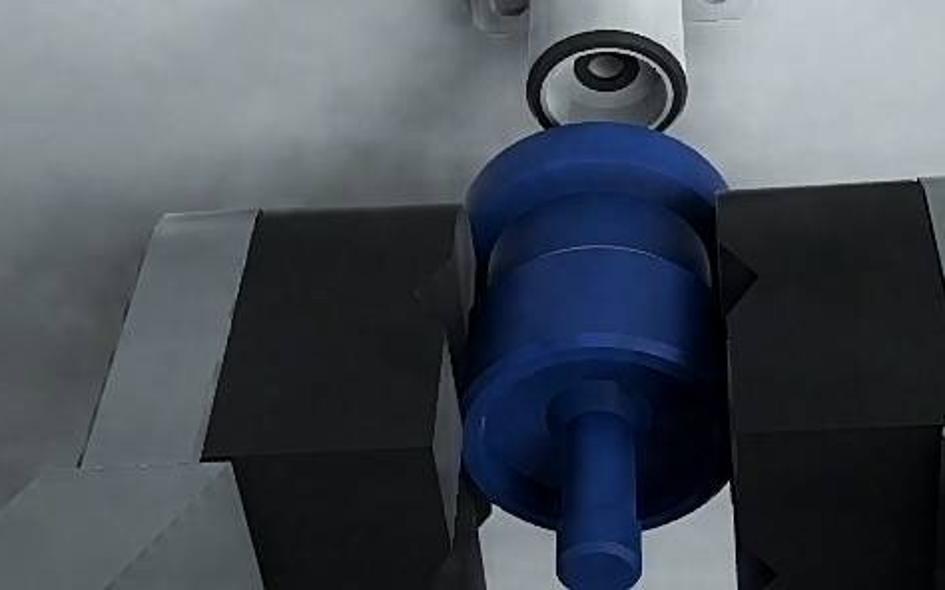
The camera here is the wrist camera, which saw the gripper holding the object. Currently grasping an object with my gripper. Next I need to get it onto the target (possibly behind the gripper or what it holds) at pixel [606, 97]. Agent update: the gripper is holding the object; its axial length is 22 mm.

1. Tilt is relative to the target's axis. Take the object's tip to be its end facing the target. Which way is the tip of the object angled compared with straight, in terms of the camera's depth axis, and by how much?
Away from the camera, 6°
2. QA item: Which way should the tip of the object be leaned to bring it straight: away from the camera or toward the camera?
The tip should be leaned 6° toward the camera.
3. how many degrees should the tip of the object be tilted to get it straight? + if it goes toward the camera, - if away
+6°
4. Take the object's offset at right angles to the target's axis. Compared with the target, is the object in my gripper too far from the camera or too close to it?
It's too far from the camera.
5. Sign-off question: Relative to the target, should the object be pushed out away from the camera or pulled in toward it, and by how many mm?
In toward the camera, 6.1 mm
